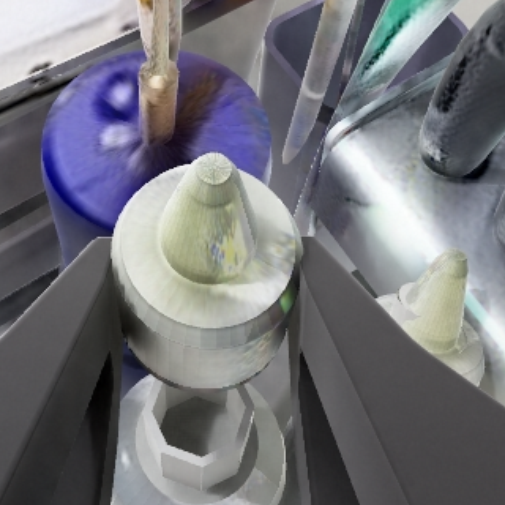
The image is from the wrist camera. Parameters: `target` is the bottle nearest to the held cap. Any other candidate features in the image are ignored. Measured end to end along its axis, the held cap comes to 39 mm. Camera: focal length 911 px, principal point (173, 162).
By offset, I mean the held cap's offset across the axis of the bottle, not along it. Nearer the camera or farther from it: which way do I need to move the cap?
Nearer the camera.
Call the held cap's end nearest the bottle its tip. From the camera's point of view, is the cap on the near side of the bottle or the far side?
The far side.
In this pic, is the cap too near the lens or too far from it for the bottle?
Too far
